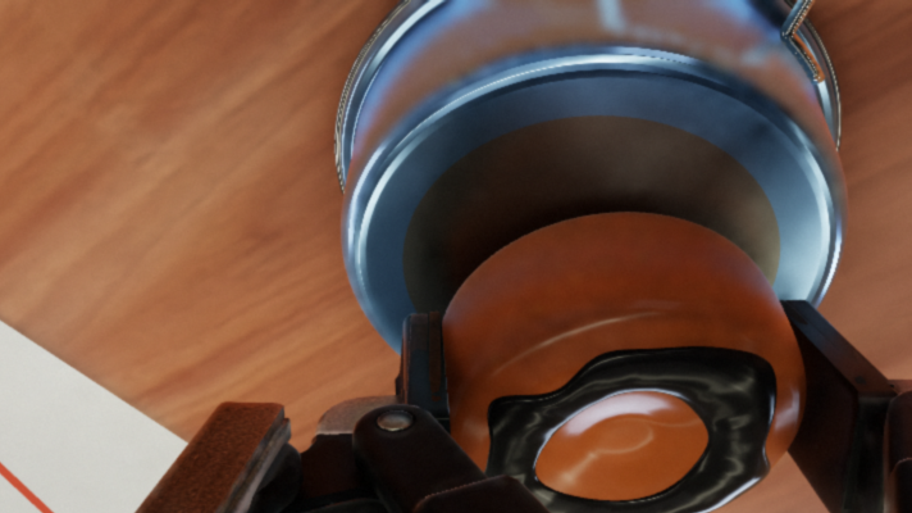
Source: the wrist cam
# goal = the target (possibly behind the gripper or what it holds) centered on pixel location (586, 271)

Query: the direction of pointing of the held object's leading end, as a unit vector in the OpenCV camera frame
[-0.01, -0.67, 0.74]
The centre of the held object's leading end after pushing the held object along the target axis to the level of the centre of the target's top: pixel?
(599, 309)
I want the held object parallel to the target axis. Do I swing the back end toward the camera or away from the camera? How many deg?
0°
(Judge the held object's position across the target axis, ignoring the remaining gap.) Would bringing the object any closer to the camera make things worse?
No
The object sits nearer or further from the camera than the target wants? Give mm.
Further, 10 mm.
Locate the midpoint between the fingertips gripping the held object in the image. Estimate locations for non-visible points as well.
(596, 344)
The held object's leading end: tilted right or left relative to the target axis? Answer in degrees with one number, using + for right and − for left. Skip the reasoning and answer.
-6
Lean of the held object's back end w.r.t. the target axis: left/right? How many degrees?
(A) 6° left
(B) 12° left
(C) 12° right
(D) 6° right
D
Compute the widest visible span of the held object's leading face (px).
329 px
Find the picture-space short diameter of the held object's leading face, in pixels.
225 px
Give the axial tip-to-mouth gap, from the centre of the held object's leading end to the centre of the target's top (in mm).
6 mm
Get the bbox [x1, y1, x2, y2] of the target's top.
[346, 58, 842, 422]
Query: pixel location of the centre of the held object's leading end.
(601, 335)
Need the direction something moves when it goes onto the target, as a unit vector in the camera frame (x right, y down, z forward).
[0.08, -0.68, 0.73]
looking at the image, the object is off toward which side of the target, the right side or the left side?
the right side
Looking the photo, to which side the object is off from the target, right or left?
Right
